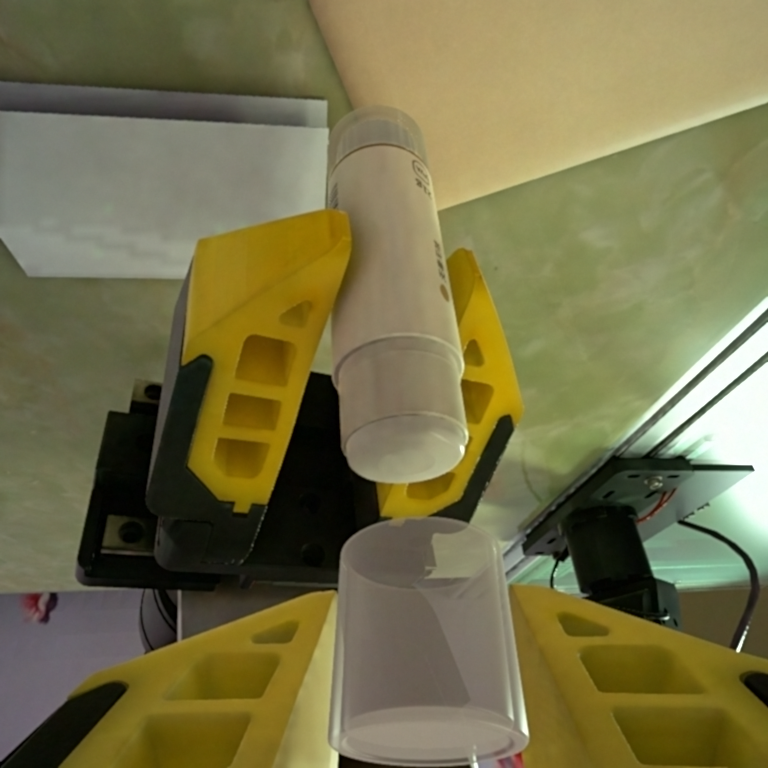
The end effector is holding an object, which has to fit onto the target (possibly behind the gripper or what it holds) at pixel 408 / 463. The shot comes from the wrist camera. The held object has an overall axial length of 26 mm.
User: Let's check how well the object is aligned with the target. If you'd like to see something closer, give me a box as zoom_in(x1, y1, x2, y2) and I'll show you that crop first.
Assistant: zoom_in(140, 308, 600, 768)
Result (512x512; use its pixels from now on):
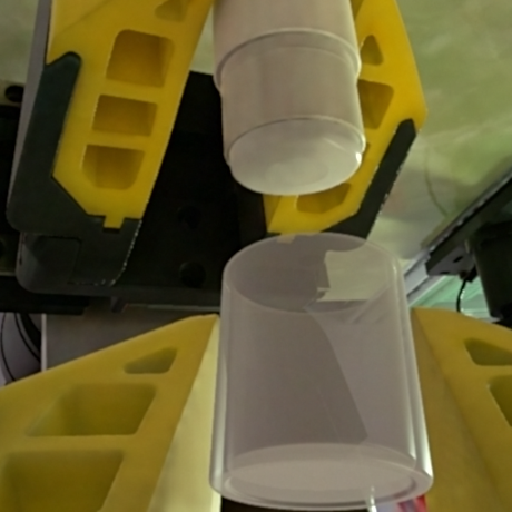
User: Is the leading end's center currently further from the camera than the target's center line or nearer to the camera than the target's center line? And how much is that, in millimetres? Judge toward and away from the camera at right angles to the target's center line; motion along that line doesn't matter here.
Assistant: 0.4 mm further
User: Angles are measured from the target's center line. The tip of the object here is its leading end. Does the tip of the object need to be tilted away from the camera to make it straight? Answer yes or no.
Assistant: no
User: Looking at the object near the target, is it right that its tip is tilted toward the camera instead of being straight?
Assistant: No
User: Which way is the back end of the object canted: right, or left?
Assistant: It's canted left.
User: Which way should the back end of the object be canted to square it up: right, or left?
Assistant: It should be canted right.
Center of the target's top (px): (298, 173)
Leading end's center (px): (312, 276)
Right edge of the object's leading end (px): (402, 273)
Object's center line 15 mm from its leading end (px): (316, 386)
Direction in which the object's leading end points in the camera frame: [0.01, -0.73, 0.68]
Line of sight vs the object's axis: 63°
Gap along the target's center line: 16.2 mm
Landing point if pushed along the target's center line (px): (300, 174)
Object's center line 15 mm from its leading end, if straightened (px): (326, 391)
